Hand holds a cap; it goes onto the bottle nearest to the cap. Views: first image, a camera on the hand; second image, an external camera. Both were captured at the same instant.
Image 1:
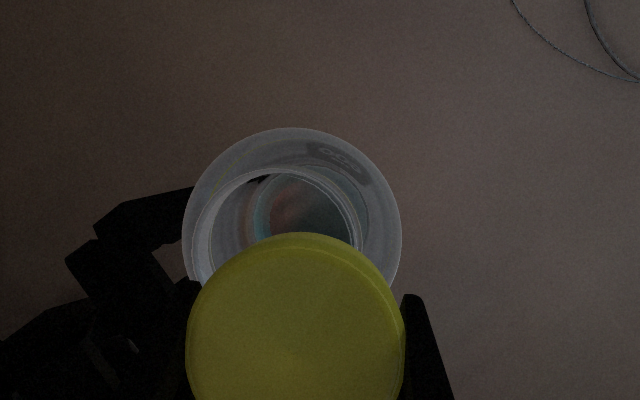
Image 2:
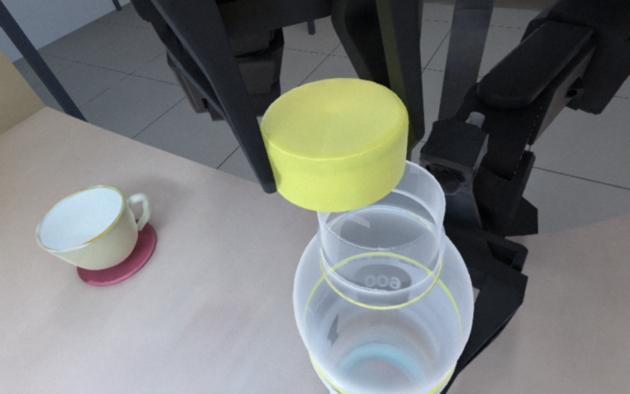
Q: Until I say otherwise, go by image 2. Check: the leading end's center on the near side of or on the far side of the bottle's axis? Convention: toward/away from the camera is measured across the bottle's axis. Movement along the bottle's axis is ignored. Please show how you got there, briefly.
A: Leading end at (336, 163), bottle at (379, 198)
Gap along the axis ≈ 3.6 mm
Pushed straight on, it lands at (337, 171)
Its miss has a component of 29.7 px to the far side
Scale that way ≈ 2.36 px/mm
Offset = 29.7 / 2.36 = 12.6 mm
So: Far side
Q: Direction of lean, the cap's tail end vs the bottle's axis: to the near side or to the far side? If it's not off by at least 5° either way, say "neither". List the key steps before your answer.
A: Leading end at (336, 163)
10 mm back along its center line: (334, 137)
If it were straight, that would be at (333, 137)
The difference has a component of 0.7 px to the far side
At about 2.17 px/mm, that's 0.7 / 2.17 = 0.3 mm
Its tail end leans asin(0.3 / 10) = 2° that way, so its leading end points to the near side
So: neither
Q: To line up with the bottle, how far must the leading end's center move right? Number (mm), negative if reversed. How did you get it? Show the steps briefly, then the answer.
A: Leading end at (336, 163), bottle at (379, 198)
Gap along the axis ≈ 3.6 mm
Pushed straight on, it lands at (337, 171)
Its miss has a component of 39.5 px left
Scale that way ≈ 3.3 px/mm
Offset = 39.5 / 3.3 = 12.0 mm
So: 12.0
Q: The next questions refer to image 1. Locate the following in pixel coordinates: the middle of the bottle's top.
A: (274, 251)
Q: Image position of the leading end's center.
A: (301, 328)
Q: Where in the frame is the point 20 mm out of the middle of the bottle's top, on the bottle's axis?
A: (261, 260)
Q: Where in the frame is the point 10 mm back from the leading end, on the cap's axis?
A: (297, 341)
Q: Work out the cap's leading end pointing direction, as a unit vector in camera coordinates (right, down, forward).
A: [0.04, -0.02, 1.00]
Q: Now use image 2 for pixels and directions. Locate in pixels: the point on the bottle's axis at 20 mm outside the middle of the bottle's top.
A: (379, 145)
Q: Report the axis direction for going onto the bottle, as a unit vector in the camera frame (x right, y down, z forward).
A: [0.13, 0.67, 0.73]
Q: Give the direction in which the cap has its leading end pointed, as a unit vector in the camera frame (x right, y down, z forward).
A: [0.12, 0.69, 0.71]
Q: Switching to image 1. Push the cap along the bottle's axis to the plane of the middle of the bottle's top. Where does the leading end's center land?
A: (302, 324)
